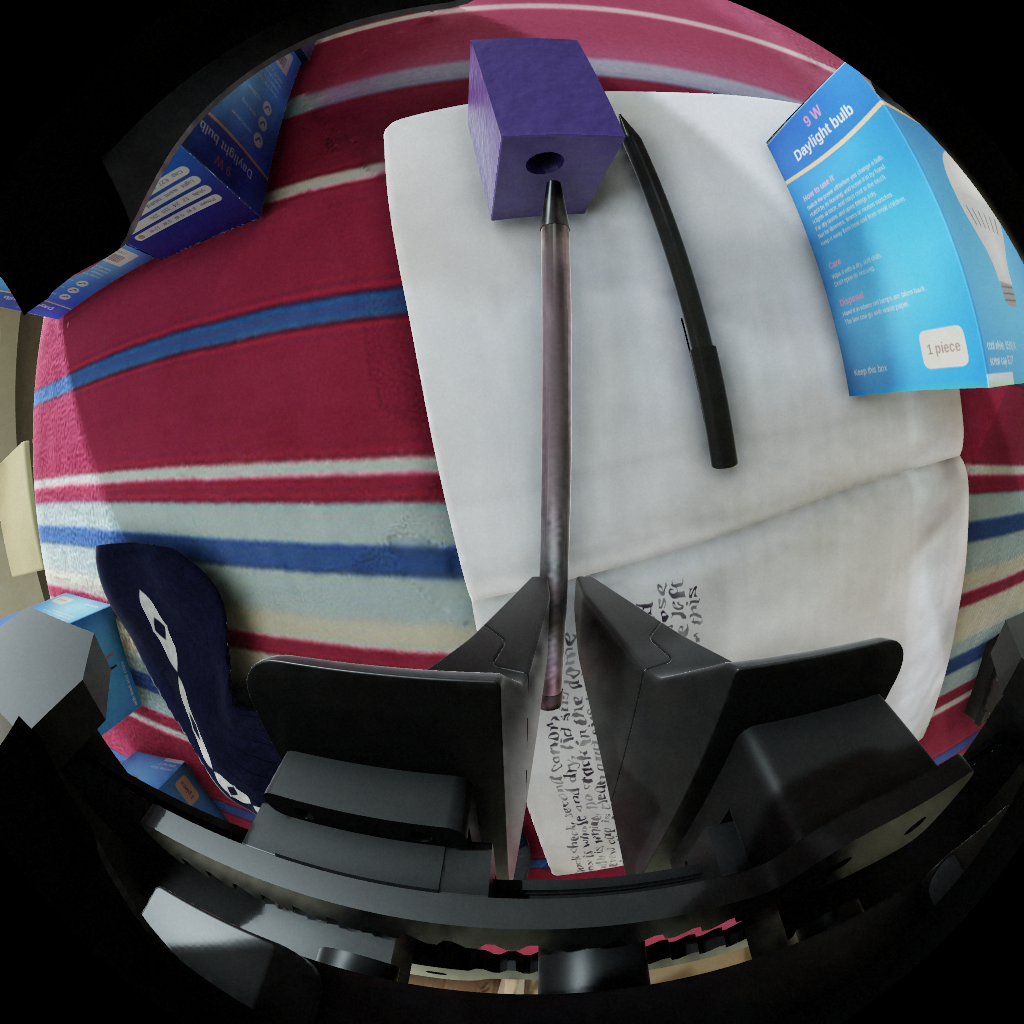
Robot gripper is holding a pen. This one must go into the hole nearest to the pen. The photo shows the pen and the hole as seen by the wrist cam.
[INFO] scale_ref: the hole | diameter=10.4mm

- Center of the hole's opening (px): (545, 163)
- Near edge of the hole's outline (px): (541, 152)
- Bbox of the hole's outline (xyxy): [525, 152, 564, 174]
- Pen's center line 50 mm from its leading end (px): (556, 344)
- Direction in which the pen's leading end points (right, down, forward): [0.01, -0.99, -0.16]
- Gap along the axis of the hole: 3.0 mm
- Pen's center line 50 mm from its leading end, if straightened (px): (596, 342)
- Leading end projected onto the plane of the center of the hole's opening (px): (551, 173)
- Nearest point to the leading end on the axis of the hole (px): (547, 171)

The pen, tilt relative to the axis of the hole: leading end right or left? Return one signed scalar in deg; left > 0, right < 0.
-11.2

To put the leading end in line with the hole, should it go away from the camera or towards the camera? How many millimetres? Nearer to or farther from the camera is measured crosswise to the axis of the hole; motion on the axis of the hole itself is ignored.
Towards, 5.7 mm

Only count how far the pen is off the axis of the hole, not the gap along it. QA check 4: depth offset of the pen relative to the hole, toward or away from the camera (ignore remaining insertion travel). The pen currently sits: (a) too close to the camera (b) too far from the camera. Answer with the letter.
b
